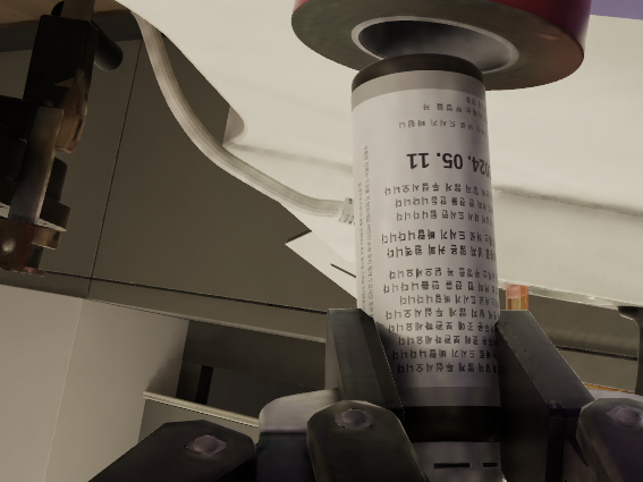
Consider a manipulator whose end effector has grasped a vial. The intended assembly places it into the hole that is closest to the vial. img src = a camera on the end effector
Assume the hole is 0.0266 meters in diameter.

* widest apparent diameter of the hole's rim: 151 px
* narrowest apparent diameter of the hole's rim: 48 px
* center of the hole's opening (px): (433, 47)
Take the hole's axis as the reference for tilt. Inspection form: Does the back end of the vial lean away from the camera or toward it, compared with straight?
The back end leans 5° toward the camera.
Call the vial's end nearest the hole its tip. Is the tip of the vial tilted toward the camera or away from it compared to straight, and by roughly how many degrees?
Away from the camera, 5°
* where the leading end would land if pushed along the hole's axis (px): (420, 50)
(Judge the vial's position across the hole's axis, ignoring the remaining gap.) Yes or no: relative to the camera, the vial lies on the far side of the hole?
Yes
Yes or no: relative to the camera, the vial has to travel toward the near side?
Yes
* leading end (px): (416, 75)
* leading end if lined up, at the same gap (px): (429, 73)
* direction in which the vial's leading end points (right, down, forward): [-0.01, -0.97, 0.24]
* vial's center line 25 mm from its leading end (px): (422, 210)
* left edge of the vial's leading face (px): (351, 78)
